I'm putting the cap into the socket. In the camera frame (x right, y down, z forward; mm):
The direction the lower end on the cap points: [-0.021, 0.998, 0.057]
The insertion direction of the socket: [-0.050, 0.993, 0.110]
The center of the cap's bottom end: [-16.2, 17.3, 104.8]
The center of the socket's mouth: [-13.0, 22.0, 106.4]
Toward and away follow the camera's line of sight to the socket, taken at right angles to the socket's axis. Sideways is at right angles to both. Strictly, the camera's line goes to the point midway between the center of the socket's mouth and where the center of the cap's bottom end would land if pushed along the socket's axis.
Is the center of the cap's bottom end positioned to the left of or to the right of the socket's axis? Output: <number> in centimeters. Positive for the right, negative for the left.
-0.3
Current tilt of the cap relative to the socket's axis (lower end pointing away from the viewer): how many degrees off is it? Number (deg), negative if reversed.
-3
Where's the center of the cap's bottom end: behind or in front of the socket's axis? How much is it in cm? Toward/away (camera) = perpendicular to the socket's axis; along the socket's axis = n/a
0.1 cm in front
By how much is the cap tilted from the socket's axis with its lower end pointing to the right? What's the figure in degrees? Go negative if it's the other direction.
1
